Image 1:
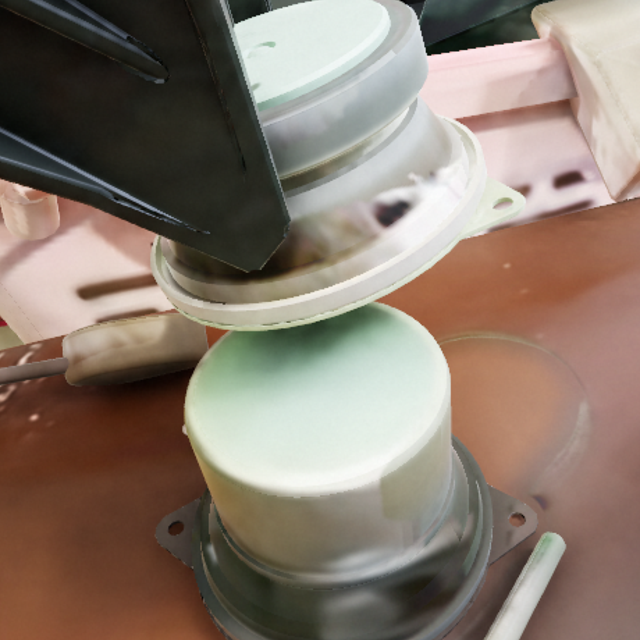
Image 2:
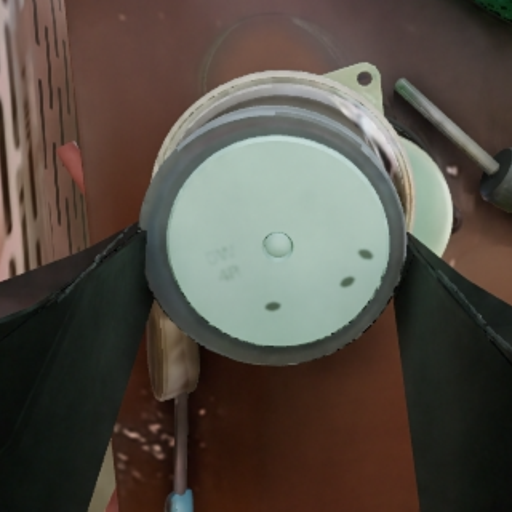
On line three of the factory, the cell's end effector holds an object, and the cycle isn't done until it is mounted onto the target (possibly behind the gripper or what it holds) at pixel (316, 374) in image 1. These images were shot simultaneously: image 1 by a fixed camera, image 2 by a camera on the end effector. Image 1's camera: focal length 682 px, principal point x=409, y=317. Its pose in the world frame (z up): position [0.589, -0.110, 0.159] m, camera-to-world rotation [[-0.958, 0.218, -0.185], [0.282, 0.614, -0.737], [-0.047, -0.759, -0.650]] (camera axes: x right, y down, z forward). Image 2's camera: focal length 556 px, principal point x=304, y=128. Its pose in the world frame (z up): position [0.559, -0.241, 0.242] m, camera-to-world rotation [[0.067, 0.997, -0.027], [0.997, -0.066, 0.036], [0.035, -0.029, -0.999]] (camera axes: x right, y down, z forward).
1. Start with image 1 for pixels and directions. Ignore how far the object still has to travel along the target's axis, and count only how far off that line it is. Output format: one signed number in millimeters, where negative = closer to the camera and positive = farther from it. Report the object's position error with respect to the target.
29
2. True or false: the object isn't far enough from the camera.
False
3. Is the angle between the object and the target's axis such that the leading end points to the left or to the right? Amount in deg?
right, 12 degrees
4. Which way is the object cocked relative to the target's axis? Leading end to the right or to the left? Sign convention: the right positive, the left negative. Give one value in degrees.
12
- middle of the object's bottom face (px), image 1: x=321, y=214
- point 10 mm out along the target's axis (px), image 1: x=310, y=339
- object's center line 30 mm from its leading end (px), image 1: x=269, y=87
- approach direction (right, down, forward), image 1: [0.05, 0.76, 0.65]
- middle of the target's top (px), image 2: x=371, y=215
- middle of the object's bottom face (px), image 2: x=283, y=199
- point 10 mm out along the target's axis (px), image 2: x=376, y=219
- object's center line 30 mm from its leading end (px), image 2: x=277, y=238
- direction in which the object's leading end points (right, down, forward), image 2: [0.01, -0.18, 0.98]
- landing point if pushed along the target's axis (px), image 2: x=283, y=193
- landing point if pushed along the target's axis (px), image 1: x=332, y=286
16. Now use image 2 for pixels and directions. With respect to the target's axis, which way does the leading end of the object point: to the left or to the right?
right
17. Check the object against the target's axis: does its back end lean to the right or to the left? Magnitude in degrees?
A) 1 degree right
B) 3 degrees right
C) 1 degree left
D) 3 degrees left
D
